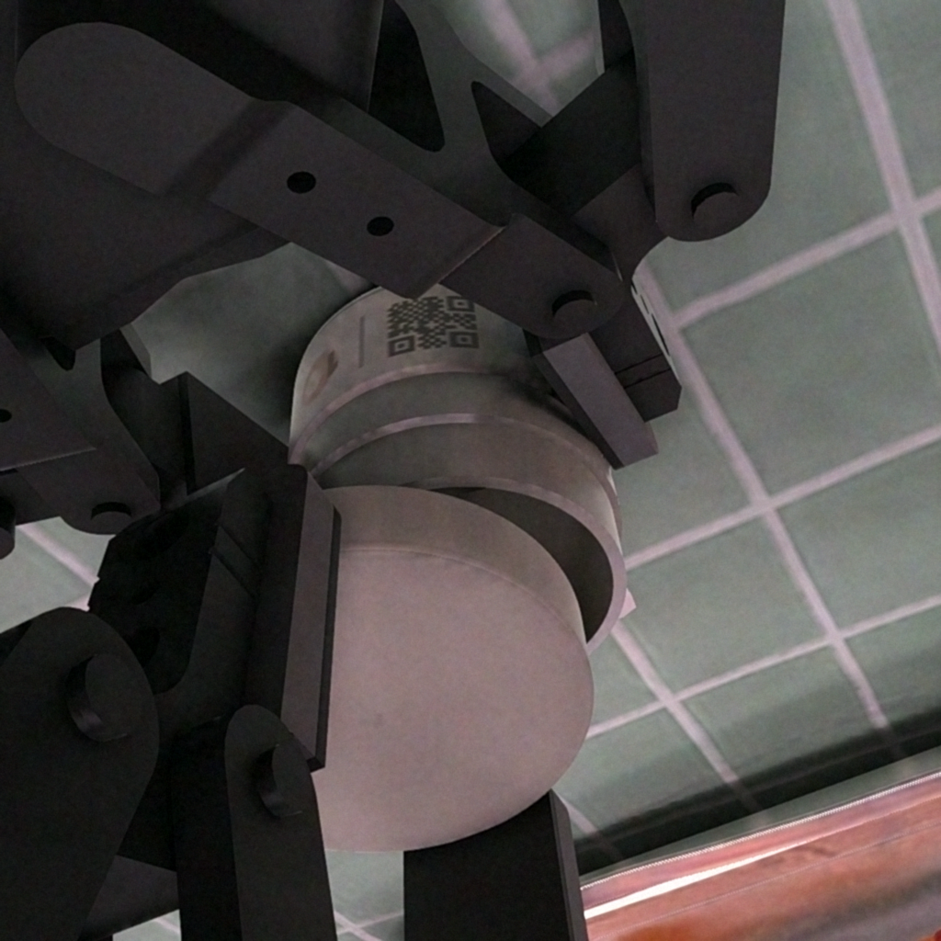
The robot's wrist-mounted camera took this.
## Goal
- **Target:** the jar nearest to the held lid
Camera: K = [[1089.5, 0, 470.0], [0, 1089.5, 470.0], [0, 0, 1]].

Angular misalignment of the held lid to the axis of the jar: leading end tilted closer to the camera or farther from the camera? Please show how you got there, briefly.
If it were straight, the held lid would be seen about 51° from end-on
It's seen about 45° from end-on
Its tail end leans 51 - 45 = 6° closer to the camera, so its leading end points farther from the camera
=> Farther
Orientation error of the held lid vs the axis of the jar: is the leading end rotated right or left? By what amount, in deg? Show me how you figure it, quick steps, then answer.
Leading end at (375, 651)
10 mm back along its center line: (374, 710)
If it were straight, that would be at (375, 716)
The difference has a component of 0.7 px left
At about 8.32 px/mm, that's 0.7 / 8.32 = 0.1 mm
Its tail end leans asin(0.1 / 10) = 1° that way, so its leading end points right
=> Right, 1 degree
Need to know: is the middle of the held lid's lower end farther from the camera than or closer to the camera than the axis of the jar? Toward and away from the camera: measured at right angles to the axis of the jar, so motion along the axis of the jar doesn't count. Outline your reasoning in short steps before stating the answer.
Leading end at (375, 651), jar at (457, 601)
Gap along the axis ≈ 8.5 mm
Pushed straight on, it lands at (375, 600)
Its miss has a component of 4.3 px closer to the camera
Scale that way ≈ 4.94 px/mm
Offset = 4.3 / 4.94 = 0.9 mm
=> Closer
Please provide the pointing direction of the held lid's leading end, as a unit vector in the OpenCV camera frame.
[-0.06, -0.58, 0.81]
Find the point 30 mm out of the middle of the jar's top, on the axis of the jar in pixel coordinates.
(472, 800)
